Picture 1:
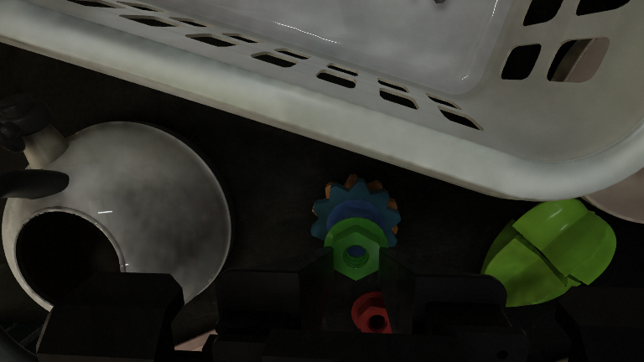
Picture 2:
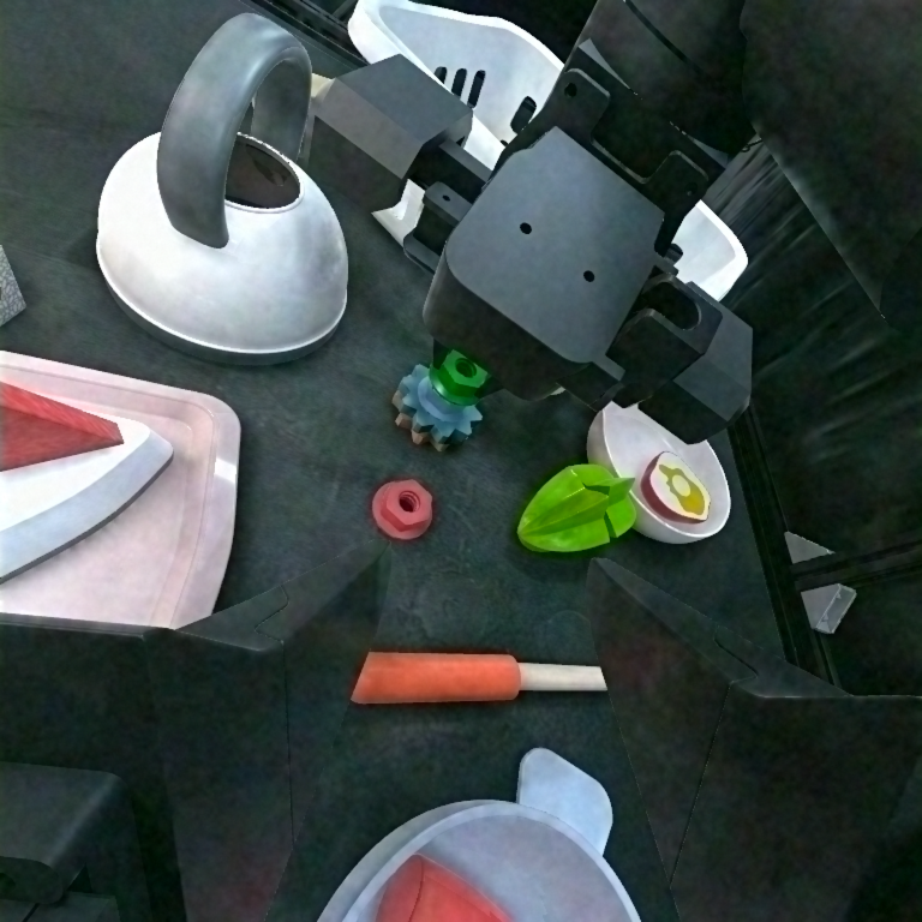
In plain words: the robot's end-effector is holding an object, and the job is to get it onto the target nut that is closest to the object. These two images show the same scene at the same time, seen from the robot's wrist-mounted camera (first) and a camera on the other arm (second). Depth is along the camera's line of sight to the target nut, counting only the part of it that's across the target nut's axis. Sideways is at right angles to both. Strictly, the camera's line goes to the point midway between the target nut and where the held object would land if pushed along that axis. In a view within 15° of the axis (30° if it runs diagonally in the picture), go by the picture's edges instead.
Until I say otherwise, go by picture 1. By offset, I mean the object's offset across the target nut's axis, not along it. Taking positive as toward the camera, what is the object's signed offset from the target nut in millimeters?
-3 mm
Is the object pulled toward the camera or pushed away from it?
pushed
